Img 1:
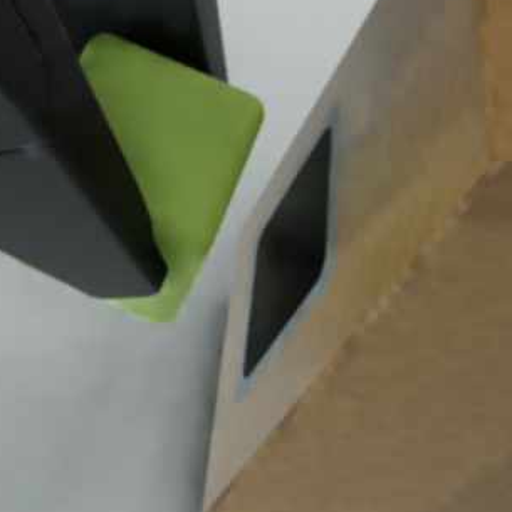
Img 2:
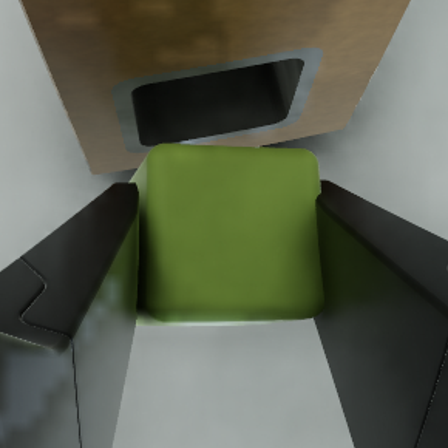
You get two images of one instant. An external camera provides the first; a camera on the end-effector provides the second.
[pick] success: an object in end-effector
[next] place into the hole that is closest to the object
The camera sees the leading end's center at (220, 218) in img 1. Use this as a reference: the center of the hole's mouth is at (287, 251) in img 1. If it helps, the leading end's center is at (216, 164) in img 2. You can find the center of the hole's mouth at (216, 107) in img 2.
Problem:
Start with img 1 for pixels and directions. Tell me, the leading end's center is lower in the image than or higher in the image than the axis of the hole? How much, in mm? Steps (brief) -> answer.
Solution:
Leading end at (220, 218), hole at (287, 251)
Gap along the axis ≈ 10.0 mm
Pushed straight in, it lands at (287, 241)
Its miss has a component of 10.1 px up in the image
Scale that way ≈ 7.2 px/mm
Offset = 10.1 / 7.2 = 1.4 mm
Answer: Higher, 1.4 mm

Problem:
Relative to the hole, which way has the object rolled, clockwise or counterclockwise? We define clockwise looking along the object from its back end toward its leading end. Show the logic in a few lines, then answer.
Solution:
Across its leading end, its midline runs from (188, 297) to (249, 148)
Matched to the hole, that would run from (193, 286) to (244, 160)
So it's rolled about 13° clockwise
Answer: Clockwise

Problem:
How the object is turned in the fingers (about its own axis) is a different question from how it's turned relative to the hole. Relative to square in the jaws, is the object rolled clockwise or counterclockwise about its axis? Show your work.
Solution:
Across its leading end, its midline runs from (188, 297) to (249, 148)
Square in the fingers, that would run from (192, 288) to (245, 157)
So it's rolled about 11° clockwise
Answer: Clockwise

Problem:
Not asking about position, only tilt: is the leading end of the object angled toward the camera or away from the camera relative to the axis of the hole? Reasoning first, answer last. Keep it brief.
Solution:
If it were straight, the object would be seen about 79° from end-on
It's seen about 89° from end-on
Its back end leans 89 - 79 = 10° away from the camera, so its leading end points toward the camera
Answer: Toward

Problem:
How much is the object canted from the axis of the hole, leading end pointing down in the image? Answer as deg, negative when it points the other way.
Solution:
+5

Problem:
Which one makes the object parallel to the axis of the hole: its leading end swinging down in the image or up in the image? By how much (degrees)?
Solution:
Up, 5 degrees

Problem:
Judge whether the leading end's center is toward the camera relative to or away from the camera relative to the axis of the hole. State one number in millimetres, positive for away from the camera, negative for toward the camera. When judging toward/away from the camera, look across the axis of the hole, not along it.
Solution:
+1.5

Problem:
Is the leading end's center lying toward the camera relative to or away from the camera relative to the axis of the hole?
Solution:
Away
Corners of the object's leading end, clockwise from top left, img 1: (273, 97), (209, 254), (170, 333), (229, 191)
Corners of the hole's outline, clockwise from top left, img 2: (129, 87), (307, 55), (285, 121), (140, 148)
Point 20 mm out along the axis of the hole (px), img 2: (241, 219)
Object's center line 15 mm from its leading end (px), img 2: (217, 254)
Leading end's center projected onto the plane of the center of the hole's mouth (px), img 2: (204, 109)

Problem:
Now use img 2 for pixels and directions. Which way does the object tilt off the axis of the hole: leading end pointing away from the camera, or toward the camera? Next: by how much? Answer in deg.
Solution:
Toward, 2 degrees

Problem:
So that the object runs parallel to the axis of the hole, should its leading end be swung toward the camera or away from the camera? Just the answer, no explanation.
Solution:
Away
